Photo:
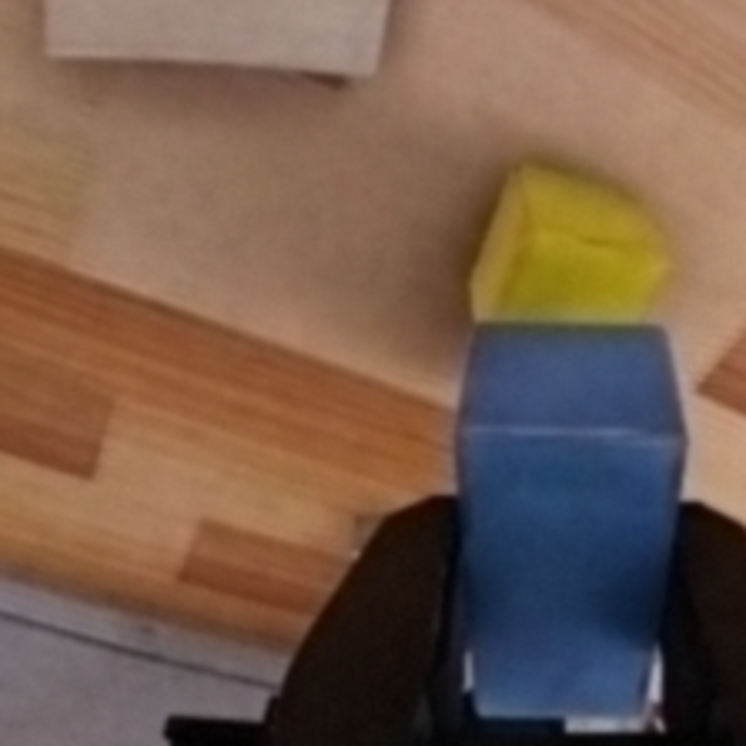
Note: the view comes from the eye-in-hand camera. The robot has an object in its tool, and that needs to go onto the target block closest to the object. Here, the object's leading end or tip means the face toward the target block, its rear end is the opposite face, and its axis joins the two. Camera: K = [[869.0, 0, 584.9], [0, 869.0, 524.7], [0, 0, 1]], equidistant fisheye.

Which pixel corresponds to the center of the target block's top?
(575, 309)
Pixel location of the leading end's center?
(563, 476)
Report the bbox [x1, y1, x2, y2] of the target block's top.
[476, 219, 678, 388]
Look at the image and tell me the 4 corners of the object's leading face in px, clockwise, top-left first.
(470, 316), (668, 321), (635, 599), (483, 597)
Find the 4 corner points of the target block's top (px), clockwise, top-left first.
(531, 219), (678, 262), (613, 388), (476, 357)
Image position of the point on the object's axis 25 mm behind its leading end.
(565, 585)
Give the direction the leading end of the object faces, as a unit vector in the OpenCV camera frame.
[-0.03, -0.68, 0.73]
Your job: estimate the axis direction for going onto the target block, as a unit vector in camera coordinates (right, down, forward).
[-0.16, -0.72, 0.68]
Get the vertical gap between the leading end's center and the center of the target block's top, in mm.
32.7 mm
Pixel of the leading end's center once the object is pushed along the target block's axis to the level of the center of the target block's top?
(539, 363)
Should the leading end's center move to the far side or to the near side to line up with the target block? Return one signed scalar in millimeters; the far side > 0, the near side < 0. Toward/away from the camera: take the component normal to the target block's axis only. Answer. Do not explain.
-10.2
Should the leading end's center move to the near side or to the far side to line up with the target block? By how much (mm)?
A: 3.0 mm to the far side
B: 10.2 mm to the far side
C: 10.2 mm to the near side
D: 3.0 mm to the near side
C
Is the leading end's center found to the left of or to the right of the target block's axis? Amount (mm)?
left, 9.3 mm
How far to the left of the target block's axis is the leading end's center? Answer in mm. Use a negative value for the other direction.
9.3
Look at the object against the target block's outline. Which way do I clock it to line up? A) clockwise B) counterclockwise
A
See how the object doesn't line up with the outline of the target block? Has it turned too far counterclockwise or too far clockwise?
counterclockwise
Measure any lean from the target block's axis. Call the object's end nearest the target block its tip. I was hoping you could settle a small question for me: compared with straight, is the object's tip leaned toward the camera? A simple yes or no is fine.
No
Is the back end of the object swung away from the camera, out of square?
No
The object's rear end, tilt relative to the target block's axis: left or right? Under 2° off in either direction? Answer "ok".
left
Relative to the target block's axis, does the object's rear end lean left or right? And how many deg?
left, 7°
